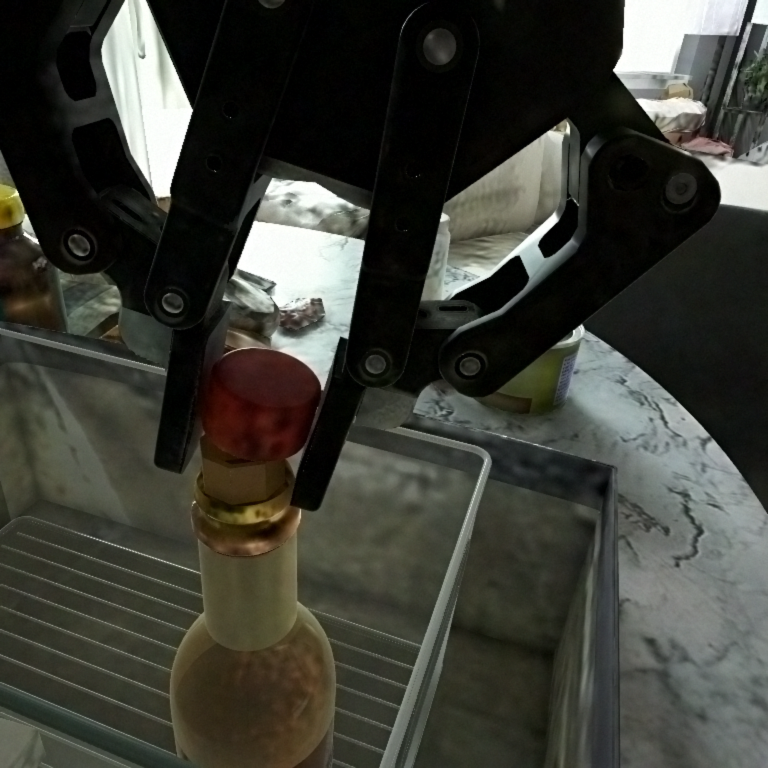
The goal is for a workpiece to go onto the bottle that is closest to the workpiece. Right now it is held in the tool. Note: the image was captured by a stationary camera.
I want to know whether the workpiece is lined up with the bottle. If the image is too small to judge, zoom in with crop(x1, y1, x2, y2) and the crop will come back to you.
crop(150, 330, 350, 530)
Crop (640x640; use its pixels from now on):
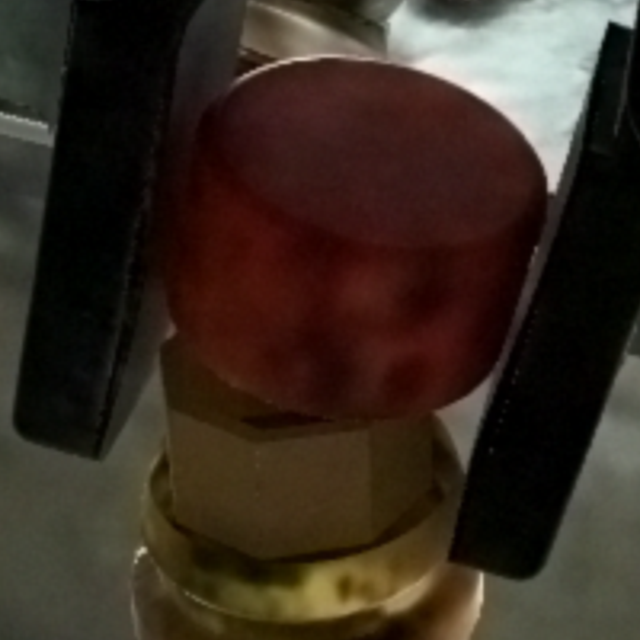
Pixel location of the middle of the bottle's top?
(296, 360)
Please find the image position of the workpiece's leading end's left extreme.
(160, 286)
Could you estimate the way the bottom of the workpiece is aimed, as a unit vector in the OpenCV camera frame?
[-0.29, 0.81, 0.52]
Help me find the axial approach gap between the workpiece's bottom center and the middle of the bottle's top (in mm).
4
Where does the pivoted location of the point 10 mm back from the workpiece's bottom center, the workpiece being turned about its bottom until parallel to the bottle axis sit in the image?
(334, 185)
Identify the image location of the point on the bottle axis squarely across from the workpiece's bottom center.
(294, 316)
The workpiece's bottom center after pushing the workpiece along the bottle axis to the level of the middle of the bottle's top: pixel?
(339, 349)
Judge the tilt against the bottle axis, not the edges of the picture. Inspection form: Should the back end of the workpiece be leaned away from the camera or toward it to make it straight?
The back end should be leaned 5° away from the camera.
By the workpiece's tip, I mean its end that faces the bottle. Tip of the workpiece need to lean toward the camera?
Yes
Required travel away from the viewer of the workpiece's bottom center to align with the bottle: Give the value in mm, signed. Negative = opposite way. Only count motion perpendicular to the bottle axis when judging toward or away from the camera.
-1
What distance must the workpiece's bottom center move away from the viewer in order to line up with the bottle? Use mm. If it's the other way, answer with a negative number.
-1
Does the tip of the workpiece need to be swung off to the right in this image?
Yes.
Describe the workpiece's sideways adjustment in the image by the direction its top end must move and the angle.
Left, 12°
